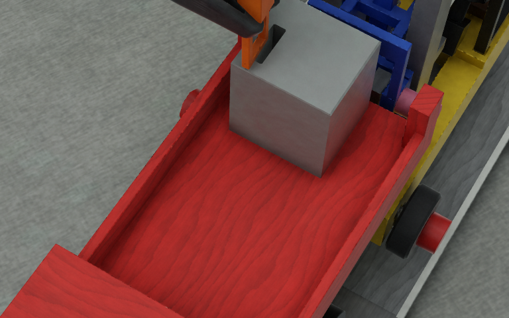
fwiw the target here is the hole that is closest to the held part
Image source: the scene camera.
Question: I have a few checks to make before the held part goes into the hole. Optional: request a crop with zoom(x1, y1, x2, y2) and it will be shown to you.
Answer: zoom(190, 0, 340, 150)
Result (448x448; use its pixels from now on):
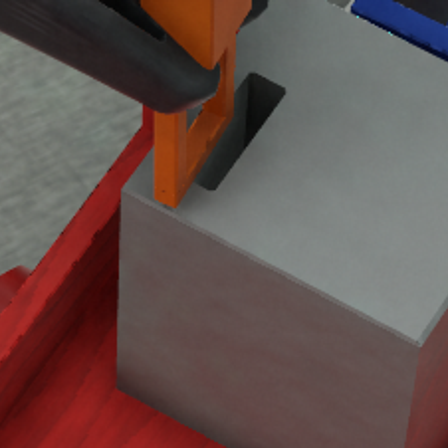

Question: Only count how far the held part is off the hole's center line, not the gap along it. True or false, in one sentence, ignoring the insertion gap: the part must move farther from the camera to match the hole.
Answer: True, it must move farther from the camera.

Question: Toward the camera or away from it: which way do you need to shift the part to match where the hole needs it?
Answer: Away

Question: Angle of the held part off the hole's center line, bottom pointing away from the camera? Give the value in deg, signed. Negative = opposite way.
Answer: -1.1

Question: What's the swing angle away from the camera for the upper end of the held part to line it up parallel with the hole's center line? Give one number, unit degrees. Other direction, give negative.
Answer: -1.1

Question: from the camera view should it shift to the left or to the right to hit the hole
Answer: to the right

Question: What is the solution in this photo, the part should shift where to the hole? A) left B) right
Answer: B

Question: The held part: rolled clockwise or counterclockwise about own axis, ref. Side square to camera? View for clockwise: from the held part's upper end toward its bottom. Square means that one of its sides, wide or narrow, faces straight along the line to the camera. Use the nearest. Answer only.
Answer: Clockwise

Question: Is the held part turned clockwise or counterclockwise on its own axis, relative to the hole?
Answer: Counterclockwise

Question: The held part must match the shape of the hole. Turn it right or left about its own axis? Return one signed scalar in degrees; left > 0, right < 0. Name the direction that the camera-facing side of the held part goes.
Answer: 4.2

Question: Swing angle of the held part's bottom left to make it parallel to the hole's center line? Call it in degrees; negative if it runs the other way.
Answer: 1.3
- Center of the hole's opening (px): (232, 131)
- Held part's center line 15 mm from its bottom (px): (195, 81)
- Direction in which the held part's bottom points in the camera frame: [-0.01, 0.51, 0.86]
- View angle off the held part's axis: 35.1 degrees
